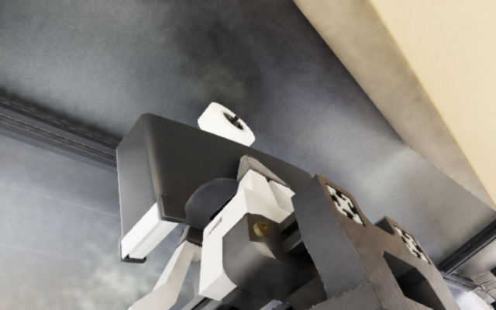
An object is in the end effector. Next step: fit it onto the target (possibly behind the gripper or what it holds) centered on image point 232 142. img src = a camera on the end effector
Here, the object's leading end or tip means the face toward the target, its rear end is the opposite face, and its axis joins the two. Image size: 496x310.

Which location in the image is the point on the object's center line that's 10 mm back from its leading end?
(234, 181)

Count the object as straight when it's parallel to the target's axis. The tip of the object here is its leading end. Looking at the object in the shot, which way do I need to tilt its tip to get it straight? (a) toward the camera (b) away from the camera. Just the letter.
b

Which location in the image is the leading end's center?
(230, 170)

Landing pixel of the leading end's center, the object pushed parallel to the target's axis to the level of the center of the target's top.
(223, 146)

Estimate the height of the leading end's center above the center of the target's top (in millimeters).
35.1
